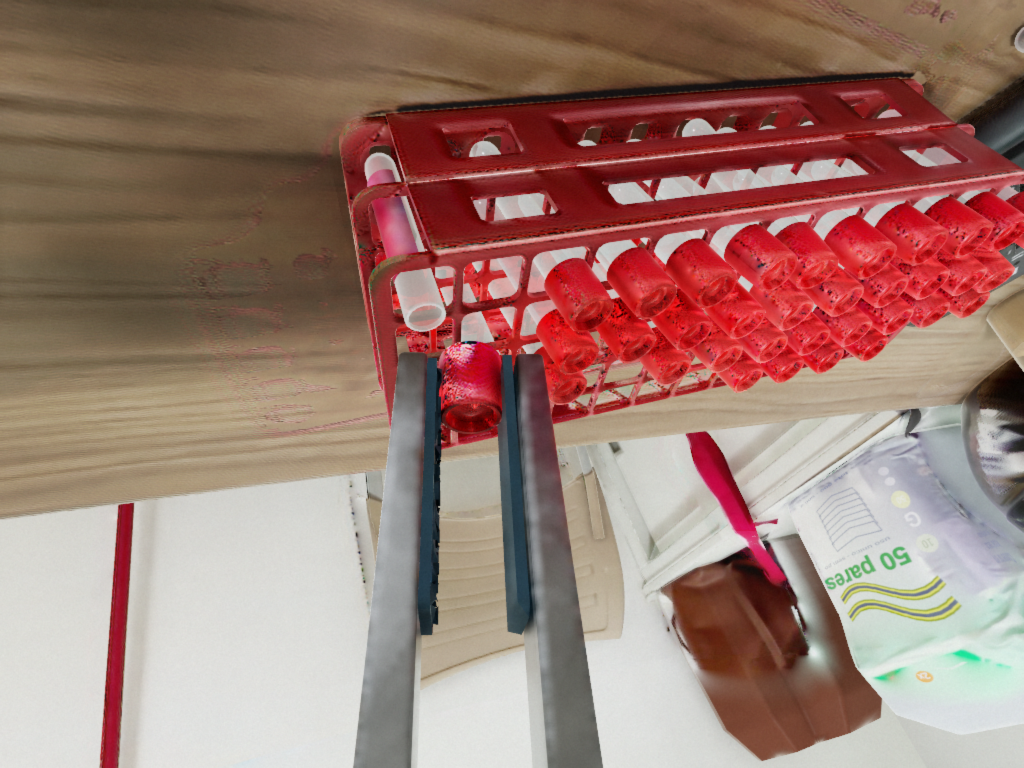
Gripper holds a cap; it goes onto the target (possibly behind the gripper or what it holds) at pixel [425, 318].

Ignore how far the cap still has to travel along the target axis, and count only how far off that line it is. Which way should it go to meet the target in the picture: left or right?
Left
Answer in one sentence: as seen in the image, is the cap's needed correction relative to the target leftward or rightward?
Its needed correction is leftward.
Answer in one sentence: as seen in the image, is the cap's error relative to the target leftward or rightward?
Its error is rightward.
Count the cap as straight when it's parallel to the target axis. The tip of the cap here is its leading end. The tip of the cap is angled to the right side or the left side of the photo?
It is angled to the right side.
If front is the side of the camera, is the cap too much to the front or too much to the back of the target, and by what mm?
Too much to the front, 9 mm.
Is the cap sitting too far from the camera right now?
No
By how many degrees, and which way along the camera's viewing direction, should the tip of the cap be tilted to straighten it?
4.2° toward the camera
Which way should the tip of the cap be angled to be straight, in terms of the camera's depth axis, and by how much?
Toward the camera, 4.2°
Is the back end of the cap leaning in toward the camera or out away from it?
toward
